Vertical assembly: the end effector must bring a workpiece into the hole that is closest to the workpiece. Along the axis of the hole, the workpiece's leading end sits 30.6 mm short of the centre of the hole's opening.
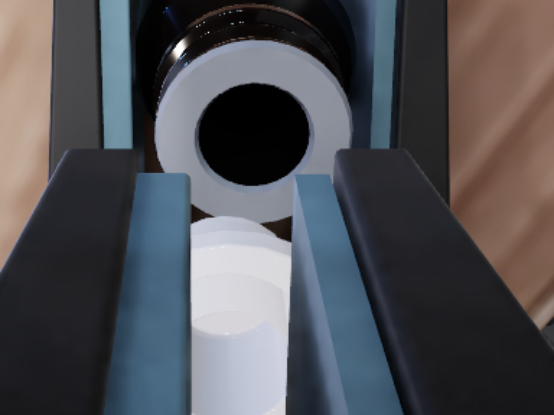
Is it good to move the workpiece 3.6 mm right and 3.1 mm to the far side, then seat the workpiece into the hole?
No. Swing the workpiece's rear end 4.2° to the far side, pivoting on its leading end. Then make that move, and slide it straight in.
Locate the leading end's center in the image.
(224, 279)
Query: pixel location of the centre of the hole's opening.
(254, 139)
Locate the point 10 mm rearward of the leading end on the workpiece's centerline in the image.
(228, 350)
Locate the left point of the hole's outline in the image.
(197, 145)
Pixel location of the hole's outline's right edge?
(311, 133)
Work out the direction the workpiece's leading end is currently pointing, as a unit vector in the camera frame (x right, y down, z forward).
[-0.01, -0.44, 0.90]
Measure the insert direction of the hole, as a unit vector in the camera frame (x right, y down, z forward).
[-0.02, -0.51, 0.86]
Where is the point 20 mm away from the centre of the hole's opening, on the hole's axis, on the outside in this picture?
(267, 240)
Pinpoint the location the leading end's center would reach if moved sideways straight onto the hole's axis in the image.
(277, 310)
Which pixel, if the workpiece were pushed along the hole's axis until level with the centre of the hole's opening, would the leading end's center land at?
(214, 113)
